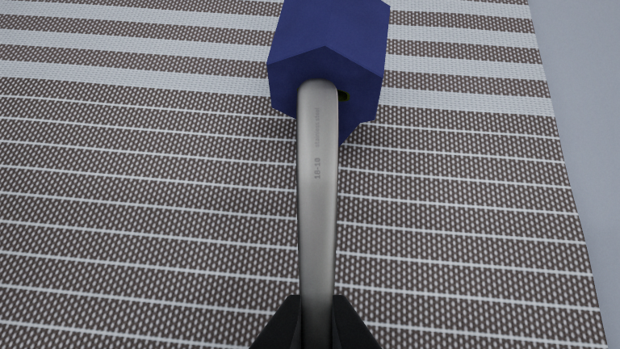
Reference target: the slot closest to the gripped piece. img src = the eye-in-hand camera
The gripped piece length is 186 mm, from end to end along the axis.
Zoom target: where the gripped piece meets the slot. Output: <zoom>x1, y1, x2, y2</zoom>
<zoom>180, 10, 370, 200</zoom>
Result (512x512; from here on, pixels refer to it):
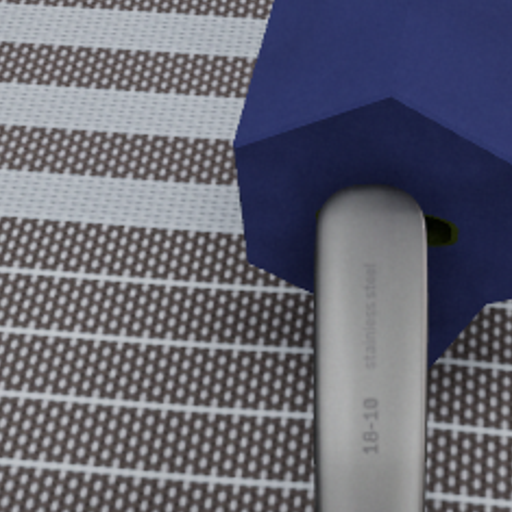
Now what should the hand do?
Swing the gripped piece's back end 9 degrees to the left and 5 degrees toward the viewer, pivoting on its leading end. Move the gripped piece 2.8 mm to the right and 6.9 mm away from the viewer. Then push it straight in.
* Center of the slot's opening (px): (386, 226)
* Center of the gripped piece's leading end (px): (371, 186)
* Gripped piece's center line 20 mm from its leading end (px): (370, 327)
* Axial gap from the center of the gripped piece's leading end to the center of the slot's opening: 0.2 mm
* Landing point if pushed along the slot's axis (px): (371, 184)
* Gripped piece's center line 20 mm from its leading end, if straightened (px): (345, 315)
